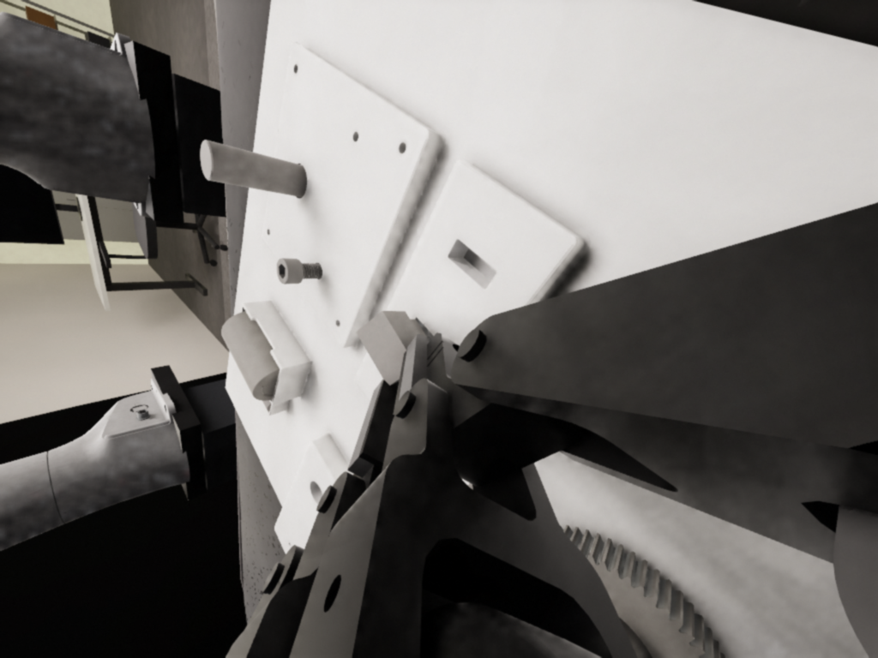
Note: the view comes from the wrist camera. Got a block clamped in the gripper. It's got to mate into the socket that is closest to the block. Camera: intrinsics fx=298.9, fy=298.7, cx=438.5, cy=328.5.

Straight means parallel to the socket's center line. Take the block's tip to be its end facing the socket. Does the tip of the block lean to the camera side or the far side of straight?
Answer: It leans to the far side, by 20.1°.
